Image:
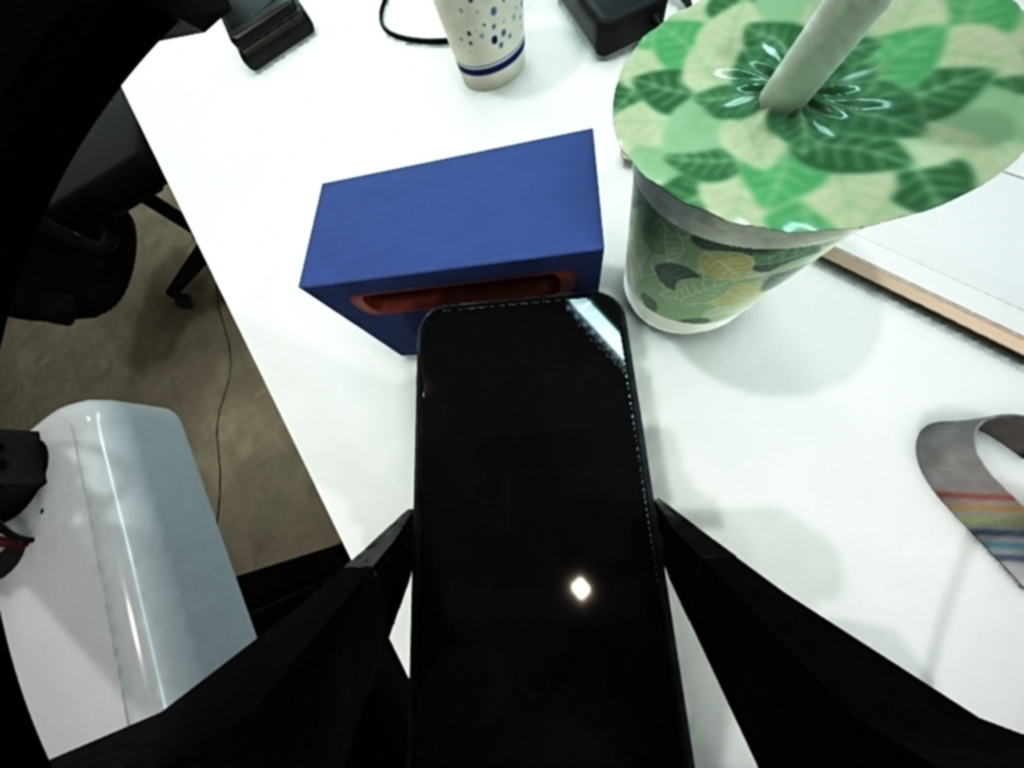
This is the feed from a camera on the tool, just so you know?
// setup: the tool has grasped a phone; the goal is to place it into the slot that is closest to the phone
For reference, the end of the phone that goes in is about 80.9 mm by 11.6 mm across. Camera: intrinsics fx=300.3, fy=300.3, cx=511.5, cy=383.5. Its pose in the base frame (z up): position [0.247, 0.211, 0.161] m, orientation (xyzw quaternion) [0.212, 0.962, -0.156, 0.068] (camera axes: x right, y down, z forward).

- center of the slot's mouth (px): (457, 295)
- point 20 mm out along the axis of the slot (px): (455, 340)
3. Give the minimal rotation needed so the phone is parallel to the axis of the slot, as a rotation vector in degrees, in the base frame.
[3, -1, -3]
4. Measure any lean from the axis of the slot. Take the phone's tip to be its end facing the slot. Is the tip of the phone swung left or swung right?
It's swung left.
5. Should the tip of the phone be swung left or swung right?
It should be swung right.
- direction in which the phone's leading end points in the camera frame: [-0.05, -0.97, 0.24]
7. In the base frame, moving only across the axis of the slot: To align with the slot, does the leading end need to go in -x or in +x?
+x
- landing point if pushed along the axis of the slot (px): (517, 293)
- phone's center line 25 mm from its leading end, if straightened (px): (517, 360)
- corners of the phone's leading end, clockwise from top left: (432, 303), (604, 286), (599, 299), (440, 314)
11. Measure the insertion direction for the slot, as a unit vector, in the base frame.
[-0.40, -0.92, 0.00]
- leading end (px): (517, 301)
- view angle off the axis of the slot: 58°
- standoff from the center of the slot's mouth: 4 mm
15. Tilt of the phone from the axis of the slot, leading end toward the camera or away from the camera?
toward
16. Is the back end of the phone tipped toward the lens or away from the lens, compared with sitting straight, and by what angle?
Away from the lens, 2°
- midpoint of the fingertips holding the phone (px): (531, 519)
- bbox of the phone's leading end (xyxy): [432, 286, 604, 314]
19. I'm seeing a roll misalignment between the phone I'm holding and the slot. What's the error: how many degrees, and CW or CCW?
6° CW
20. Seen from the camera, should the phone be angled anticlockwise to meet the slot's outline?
Yes
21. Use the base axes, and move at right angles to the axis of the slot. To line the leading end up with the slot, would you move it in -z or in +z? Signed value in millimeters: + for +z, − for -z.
3
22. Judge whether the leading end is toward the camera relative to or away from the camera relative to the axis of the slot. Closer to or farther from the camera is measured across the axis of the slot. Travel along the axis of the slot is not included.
toward
